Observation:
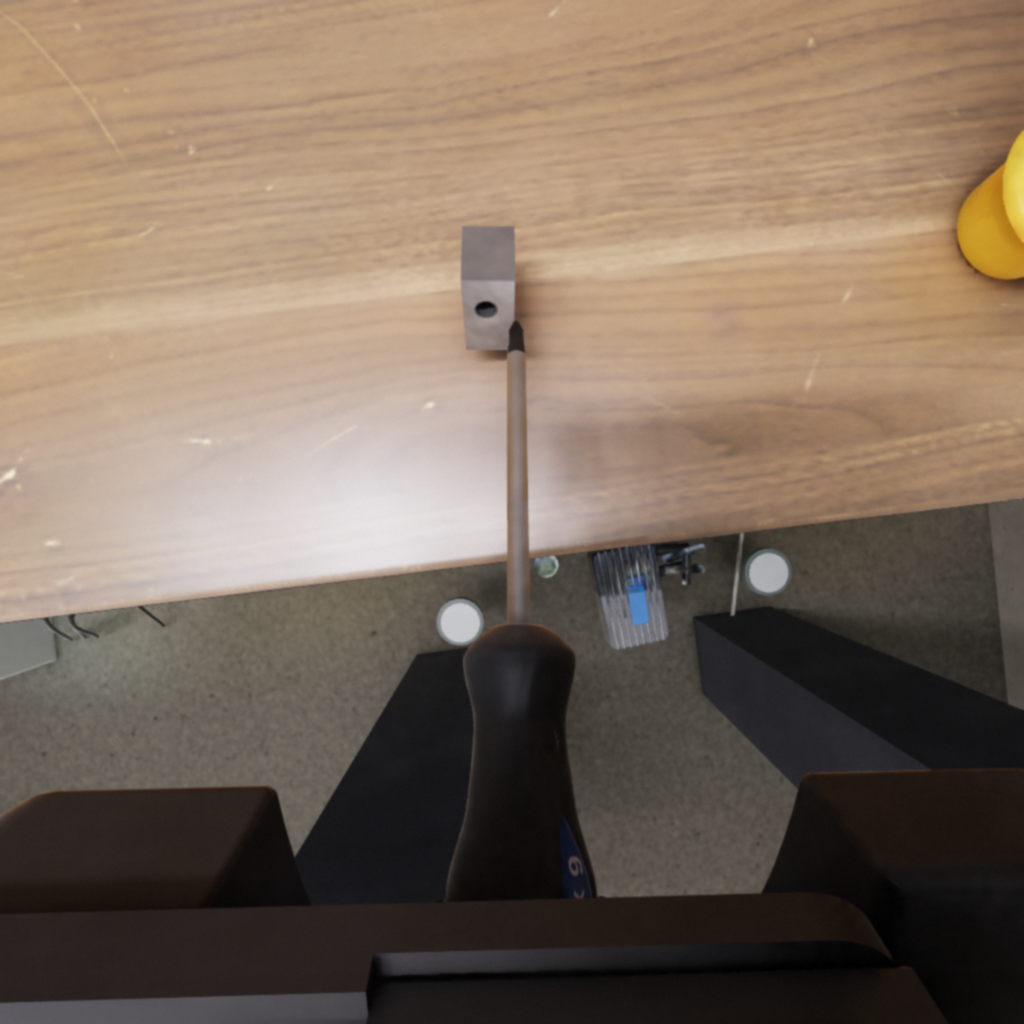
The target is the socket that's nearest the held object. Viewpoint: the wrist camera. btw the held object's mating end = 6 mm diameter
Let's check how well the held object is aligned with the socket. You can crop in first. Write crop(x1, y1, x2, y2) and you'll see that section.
crop(470, 290, 600, 420)
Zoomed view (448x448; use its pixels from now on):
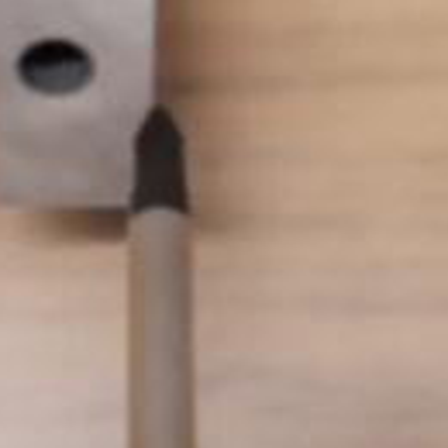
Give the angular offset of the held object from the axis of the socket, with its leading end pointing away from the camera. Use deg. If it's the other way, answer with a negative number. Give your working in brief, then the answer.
If it were straight, the held object would be seen about 47° from end-on
It's seen about 49° from end-on
Its tail end leans 49 - 47 = 2° further from the camera, so its leading end points nearer to the camera
Answer: -2
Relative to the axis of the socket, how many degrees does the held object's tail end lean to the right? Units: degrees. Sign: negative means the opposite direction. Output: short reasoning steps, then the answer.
Leading end at (158, 110)
30 mm back along its center line: (160, 374)
If it were straight, that would be at (163, 369)
The difference has a component of 3.3 px to the left
At about 11.23 px/mm, that's 3.3 / 11.23 = 0.3 mm
Its tail end leans asin(0.3 / 30) = 1° that way, so its leading end points to the right
Answer: -1
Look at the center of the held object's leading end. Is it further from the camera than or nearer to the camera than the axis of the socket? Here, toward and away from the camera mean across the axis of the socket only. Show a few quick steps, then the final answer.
Leading end at (158, 110), socket at (55, 67)
Gap along the axis ≈ 2.3 mm
Pushed straight in, it lands at (158, 92)
Its miss has a component of 24.8 px further from the camera
Scale that way ≈ 7.63 px/mm
Offset = 24.8 / 7.63 = 3.3 mm
Answer: further
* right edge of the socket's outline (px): (90, 67)
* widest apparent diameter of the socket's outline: 71 px
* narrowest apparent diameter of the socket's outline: 51 px
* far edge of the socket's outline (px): (55, 93)
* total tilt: 1°
